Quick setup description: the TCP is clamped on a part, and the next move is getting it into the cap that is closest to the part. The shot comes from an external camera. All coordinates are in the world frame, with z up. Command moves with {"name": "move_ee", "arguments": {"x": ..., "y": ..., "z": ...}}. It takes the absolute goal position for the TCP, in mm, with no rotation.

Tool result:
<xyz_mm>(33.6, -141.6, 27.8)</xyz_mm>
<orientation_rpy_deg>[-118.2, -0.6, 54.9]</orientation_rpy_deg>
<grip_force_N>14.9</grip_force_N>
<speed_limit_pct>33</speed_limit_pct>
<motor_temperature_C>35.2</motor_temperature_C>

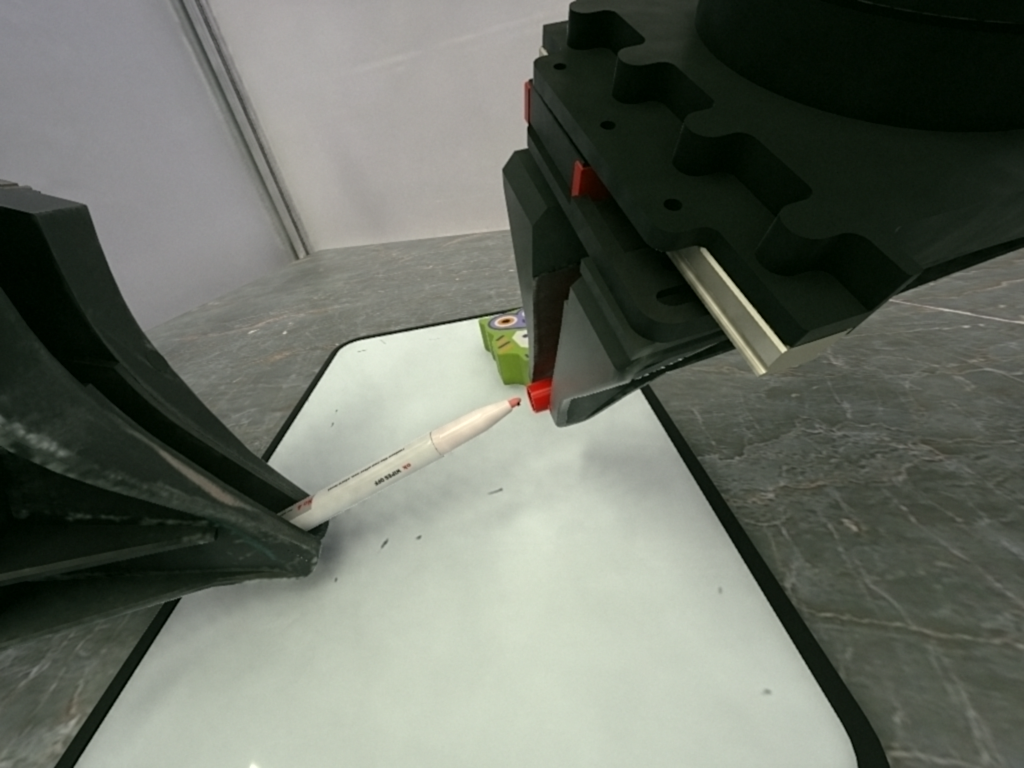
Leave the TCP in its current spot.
{"name": "move_ee", "arguments": {"x": 33.6, "y": -141.6, "z": 27.8}}
